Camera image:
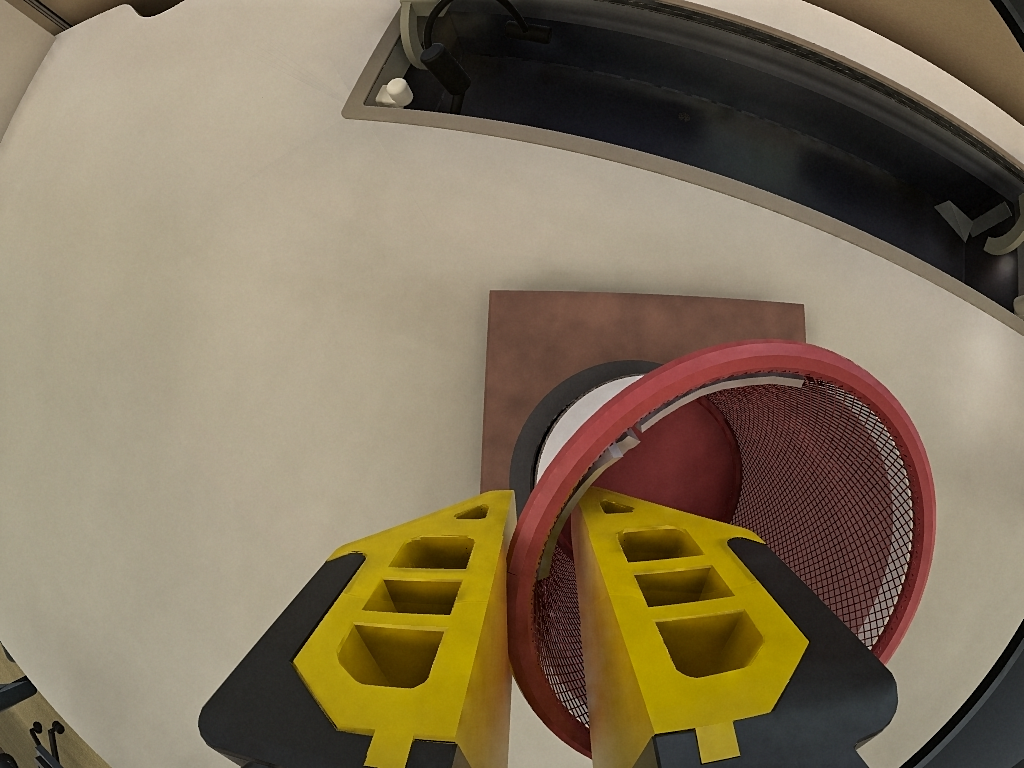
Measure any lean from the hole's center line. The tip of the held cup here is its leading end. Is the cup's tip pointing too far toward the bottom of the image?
No
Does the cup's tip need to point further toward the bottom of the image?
Yes
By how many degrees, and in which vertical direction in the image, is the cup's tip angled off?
6° up
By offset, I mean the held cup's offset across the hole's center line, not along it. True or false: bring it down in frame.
True
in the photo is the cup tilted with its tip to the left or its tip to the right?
left
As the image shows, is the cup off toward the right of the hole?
Yes
